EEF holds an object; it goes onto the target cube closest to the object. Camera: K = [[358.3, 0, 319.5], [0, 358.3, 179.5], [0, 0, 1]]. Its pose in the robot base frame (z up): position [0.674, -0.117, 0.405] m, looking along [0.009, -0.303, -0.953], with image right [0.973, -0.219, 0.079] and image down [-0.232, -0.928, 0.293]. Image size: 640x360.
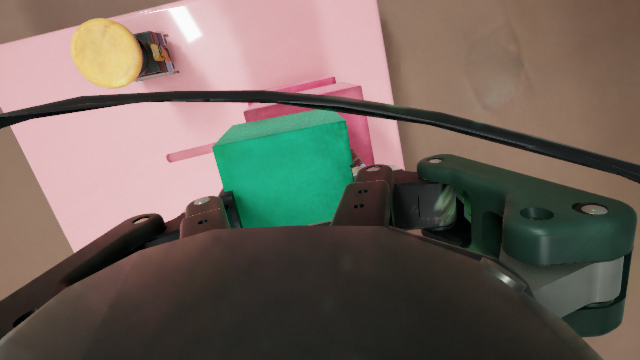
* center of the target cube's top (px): [315, 156]
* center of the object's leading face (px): [291, 162]
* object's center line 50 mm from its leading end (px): [293, 196]
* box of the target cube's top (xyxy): [242, 84, 381, 222]
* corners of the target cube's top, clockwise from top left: [242, 111], [362, 84], [381, 197], [272, 222]
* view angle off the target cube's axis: 14 degrees
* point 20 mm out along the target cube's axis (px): [318, 166]
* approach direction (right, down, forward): [-0.08, -0.29, 0.95]
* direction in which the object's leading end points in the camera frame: [-0.09, -0.29, 0.95]
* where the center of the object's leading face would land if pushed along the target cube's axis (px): [291, 161]

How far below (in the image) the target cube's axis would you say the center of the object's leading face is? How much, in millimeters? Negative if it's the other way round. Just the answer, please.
+2

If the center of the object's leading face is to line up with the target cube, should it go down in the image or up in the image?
up

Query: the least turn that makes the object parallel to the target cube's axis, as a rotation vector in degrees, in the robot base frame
[0, -1, 0]

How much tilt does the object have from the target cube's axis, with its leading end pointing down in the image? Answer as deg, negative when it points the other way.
0

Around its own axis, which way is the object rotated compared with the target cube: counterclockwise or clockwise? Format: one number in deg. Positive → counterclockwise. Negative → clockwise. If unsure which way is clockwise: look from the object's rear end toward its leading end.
-2

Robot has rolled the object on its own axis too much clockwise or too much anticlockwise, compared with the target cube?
clockwise

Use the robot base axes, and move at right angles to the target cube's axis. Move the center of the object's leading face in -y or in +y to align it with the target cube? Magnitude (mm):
-y, 1 mm

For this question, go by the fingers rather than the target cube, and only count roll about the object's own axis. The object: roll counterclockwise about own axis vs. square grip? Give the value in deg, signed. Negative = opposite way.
-1

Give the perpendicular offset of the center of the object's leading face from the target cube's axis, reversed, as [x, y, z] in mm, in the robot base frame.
[12.6, -0.6, 0.0]

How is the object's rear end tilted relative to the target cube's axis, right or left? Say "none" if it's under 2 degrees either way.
none

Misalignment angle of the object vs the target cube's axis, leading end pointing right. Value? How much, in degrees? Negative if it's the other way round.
-1
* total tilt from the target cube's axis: 1 degree
